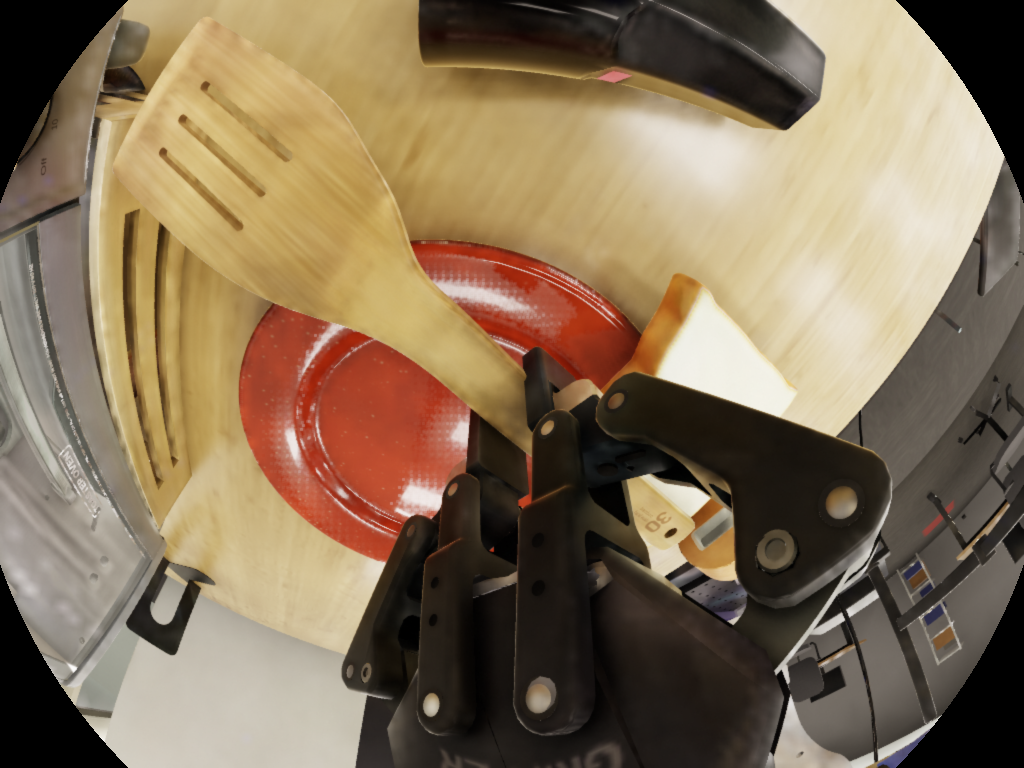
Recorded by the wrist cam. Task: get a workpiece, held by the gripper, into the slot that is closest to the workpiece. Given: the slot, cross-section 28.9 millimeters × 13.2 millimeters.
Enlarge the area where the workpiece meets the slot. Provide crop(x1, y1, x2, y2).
crop(600, 460, 780, 640)
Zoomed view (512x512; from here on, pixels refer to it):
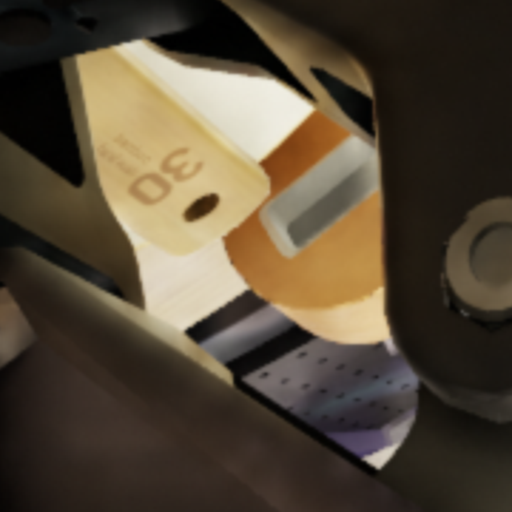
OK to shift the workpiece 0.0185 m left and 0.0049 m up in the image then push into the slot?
Not yet. That move goes the wrong way. Shift the workpiece 0.0185 m right and 0.0049 m up in the image. Then guide it straight in.
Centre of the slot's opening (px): (331, 188)
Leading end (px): (225, 217)
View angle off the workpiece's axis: 29°
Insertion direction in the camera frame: [0.68, 0.60, 0.42]
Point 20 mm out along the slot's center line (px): (301, 155)
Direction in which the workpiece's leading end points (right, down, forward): [0.68, 0.59, 0.44]
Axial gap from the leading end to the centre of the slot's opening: 0.0214 m
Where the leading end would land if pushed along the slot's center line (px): (262, 248)
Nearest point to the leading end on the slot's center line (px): (299, 153)
